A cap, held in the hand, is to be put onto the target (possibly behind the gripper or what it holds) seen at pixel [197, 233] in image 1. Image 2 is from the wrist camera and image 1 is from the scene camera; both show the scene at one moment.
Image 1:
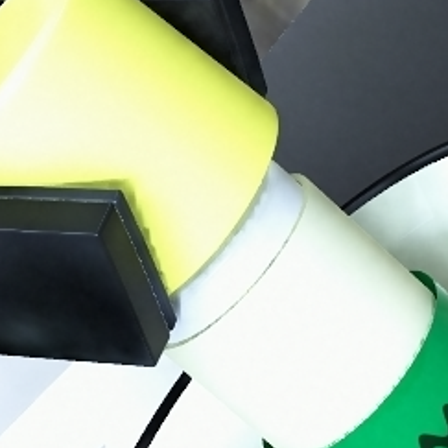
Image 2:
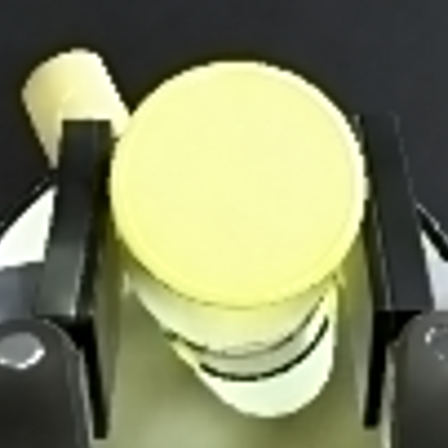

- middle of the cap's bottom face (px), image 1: (191, 205)
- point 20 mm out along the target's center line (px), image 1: (72, 124)
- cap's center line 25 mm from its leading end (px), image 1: (24, 79)
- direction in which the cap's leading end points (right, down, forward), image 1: [0.75, 0.57, 0.32]
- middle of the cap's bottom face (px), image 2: (229, 238)
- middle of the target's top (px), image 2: (233, 260)
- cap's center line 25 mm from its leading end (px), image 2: (236, 190)
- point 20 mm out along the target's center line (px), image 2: (223, 230)
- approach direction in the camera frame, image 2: [0.07, 0.21, 0.97]
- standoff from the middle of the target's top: 3.3 mm
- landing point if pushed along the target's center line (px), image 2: (231, 243)
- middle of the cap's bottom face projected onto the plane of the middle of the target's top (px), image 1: (211, 223)

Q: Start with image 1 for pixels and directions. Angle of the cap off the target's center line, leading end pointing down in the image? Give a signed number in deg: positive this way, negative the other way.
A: -3.9

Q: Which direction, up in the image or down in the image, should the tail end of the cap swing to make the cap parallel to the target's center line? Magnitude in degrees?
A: up, 3.9 degrees

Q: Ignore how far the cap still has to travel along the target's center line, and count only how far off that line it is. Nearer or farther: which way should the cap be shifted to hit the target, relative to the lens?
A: Farther

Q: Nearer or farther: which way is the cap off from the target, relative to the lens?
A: Nearer

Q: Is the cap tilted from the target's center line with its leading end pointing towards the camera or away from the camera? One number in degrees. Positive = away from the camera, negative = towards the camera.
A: 4.7

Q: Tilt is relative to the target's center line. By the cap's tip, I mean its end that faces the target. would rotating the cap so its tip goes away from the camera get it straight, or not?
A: no

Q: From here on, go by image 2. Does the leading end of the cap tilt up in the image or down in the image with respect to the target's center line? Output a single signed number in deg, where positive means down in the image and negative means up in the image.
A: 1.1

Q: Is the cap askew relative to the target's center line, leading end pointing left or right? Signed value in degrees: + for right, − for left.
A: -6.0

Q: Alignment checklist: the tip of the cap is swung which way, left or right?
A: left
